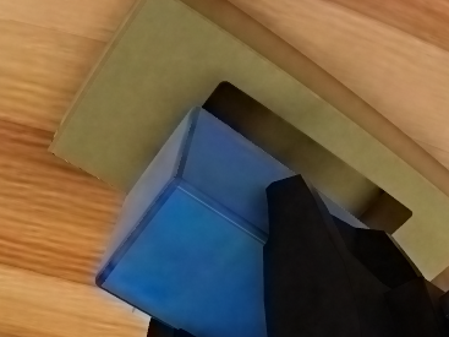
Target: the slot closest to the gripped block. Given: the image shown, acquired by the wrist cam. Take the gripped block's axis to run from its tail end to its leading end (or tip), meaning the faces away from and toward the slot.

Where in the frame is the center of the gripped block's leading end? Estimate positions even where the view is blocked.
(273, 227)

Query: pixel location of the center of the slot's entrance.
(289, 194)

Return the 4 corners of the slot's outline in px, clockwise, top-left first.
(223, 78), (415, 213), (337, 283), (148, 176)

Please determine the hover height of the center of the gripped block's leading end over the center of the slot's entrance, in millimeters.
19.8 mm

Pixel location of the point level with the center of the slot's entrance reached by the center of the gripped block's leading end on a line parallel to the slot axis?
(266, 178)

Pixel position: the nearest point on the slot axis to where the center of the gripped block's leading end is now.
(298, 244)

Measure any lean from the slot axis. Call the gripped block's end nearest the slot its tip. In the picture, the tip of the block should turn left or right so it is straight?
left

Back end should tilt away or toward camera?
away

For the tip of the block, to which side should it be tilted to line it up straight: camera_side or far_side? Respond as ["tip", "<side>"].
["tip", "camera_side"]

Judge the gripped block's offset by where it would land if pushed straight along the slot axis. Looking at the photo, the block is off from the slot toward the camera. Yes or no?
Yes

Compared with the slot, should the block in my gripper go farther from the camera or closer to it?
It should go farther from the camera.
